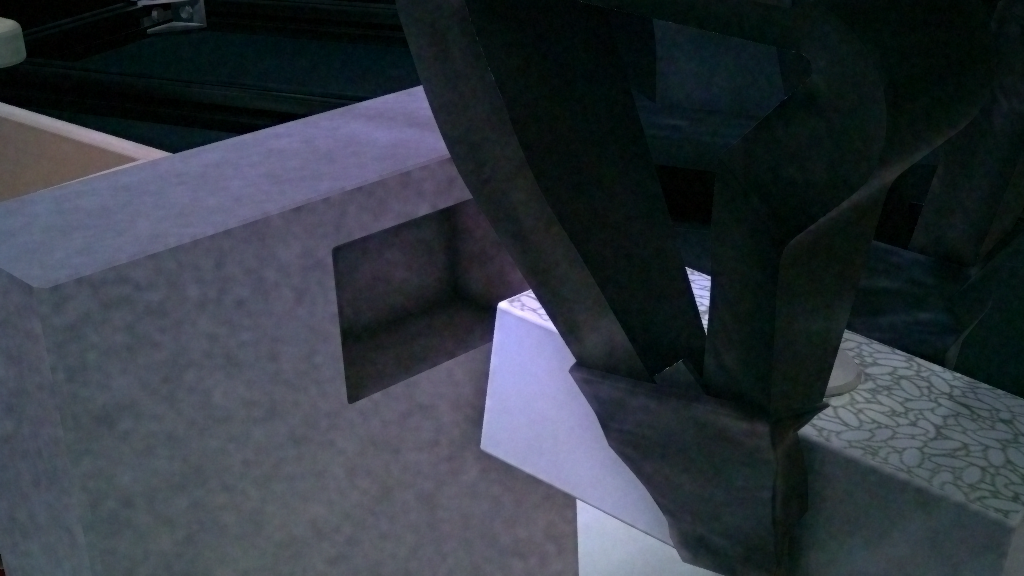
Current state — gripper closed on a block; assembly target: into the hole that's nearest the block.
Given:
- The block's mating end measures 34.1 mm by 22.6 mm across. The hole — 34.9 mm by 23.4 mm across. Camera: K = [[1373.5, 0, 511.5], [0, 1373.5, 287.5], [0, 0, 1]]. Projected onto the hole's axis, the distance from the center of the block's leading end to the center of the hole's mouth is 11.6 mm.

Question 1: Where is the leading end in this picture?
[559, 343]

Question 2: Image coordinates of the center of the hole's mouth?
[438, 289]

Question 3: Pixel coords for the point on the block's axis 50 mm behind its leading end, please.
[878, 480]

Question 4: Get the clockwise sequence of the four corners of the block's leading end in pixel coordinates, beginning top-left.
[495, 302], [634, 245], [612, 378], [477, 450]

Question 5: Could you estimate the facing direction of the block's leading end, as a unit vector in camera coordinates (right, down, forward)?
[-0.79, -0.32, 0.53]

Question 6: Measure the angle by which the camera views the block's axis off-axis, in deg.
60.8 deg

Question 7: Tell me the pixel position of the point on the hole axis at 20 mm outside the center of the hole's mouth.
[536, 328]

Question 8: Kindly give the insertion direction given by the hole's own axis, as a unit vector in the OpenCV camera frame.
[-0.68, -0.26, 0.68]

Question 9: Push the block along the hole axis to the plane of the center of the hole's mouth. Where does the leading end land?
[504, 321]

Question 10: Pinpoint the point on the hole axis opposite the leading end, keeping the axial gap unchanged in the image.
[493, 311]

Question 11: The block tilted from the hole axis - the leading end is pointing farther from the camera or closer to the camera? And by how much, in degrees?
closer, 11.0 deg

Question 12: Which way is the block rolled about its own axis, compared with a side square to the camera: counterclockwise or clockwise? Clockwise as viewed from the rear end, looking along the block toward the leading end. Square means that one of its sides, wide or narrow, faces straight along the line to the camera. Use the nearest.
counterclockwise

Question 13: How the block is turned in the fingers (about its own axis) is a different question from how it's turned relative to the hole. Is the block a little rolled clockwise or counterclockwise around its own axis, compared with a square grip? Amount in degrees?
clockwise, 6.5 deg

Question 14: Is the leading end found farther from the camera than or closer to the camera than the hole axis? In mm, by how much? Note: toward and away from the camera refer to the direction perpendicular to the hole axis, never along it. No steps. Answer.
farther, 15.5 mm

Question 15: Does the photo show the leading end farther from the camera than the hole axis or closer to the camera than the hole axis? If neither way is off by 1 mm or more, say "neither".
farther

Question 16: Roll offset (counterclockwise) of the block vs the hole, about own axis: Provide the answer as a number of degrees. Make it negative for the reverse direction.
-6.6

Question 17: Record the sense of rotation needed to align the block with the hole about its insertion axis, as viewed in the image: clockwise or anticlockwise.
anticlockwise

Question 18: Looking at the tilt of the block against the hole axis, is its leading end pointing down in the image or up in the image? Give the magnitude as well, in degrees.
up, 1.0 deg
